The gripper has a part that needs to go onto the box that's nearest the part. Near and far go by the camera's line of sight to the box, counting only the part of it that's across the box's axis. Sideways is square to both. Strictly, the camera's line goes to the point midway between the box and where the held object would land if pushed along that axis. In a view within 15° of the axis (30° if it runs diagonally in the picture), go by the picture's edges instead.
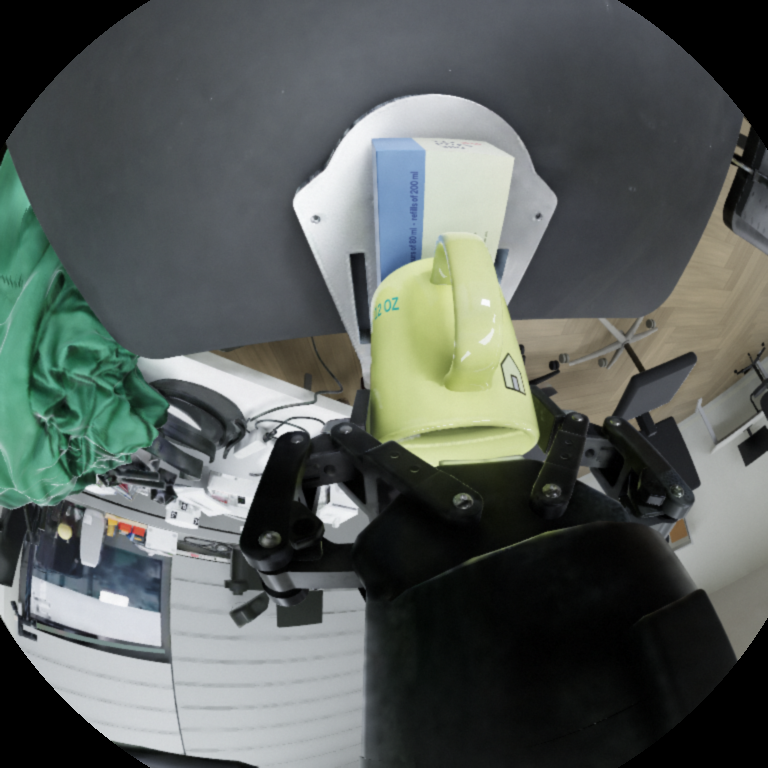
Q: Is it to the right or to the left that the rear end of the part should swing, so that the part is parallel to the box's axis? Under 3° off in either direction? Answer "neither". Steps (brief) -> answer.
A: Leading end at [437, 308]
50 mm back along its center line: [447, 375]
If it were straight, that would be at [457, 368]
The difference has a component of 11.6 px to the left
At about 1.82 px/mm, that's 11.6 / 1.82 = 6.4 mm
Its rear end leans asin(6.4 / 50) = 7° that way, so its leading end points to the right
So: right
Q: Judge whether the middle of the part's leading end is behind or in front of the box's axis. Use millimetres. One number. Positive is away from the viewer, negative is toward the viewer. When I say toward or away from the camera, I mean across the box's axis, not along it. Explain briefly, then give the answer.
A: Leading end at [437, 308], box at [435, 305]
Gap along the axis ≈ 8.0 mm
Pushed straight on, it lands at [435, 300]
Its miss has a component of 4.0 px toward the viewer
Scale that way ≈ 1.12 px/mm
Offset = 4.0 / 1.12 = 3.6 mm
So: -3.6
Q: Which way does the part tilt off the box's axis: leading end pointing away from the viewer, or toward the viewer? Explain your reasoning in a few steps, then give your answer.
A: If it were straight, the part would be seen about 42° from end-on
It's seen about 47° from end-on
Its rear end leans 47 - 42 = 5° away from the viewer, so its leading end points toward the viewer
So: toward
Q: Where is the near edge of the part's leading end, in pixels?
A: [419, 258]
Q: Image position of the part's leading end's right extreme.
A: [502, 295]
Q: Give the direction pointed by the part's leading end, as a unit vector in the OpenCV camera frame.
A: [0.00, -0.87, 0.49]
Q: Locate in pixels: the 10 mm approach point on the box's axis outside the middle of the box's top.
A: [438, 314]
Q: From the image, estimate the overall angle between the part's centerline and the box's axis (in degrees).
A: 9°
